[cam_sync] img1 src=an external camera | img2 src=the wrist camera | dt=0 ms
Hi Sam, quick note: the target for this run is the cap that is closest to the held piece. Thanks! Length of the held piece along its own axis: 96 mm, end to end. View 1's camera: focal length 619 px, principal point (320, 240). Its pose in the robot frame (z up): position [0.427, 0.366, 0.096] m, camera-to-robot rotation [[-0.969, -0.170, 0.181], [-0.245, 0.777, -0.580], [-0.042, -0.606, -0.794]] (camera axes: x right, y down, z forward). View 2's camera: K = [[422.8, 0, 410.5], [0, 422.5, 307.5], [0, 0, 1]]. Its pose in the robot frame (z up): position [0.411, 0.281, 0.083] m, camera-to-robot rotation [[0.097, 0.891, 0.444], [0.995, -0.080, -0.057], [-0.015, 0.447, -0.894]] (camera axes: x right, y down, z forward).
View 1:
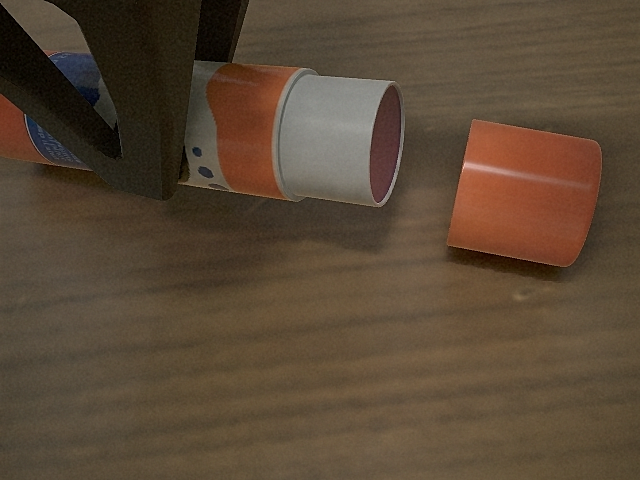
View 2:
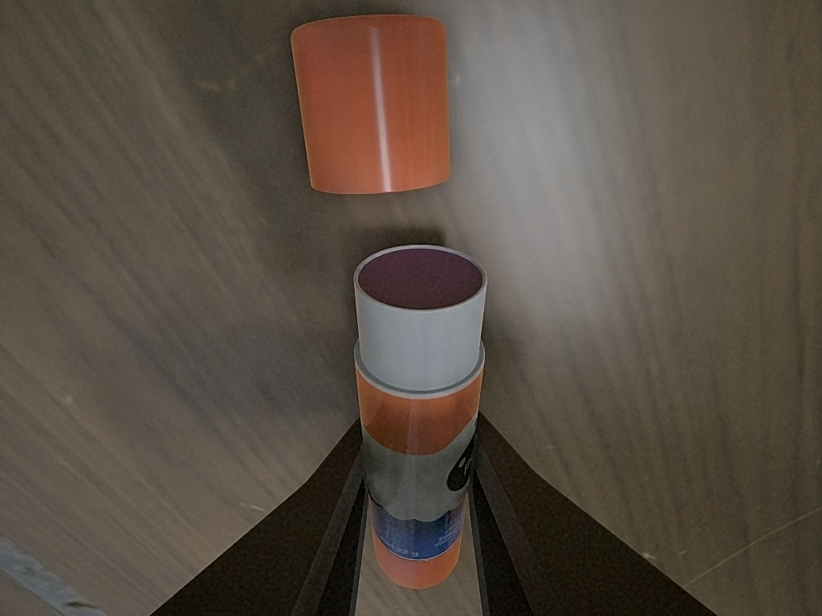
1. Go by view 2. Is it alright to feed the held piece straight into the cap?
No. Swing the held piece's tail end 3° right and 8° towards the camera, pivoting on its leading end. Shift the held piece 6.3 mm left and 14.6 mm away from the camera. Then guide it straight in.
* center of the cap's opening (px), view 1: (459, 182)
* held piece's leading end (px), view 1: (388, 145)
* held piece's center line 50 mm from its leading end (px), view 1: (171, 121)
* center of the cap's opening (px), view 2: (381, 179)
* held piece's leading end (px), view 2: (420, 273)
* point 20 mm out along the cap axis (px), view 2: (388, 273)
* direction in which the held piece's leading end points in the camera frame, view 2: [0.00, -0.82, -0.57]
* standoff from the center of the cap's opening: 14.6 mm
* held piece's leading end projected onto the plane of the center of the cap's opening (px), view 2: (416, 192)
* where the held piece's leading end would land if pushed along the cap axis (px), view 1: (463, 158)
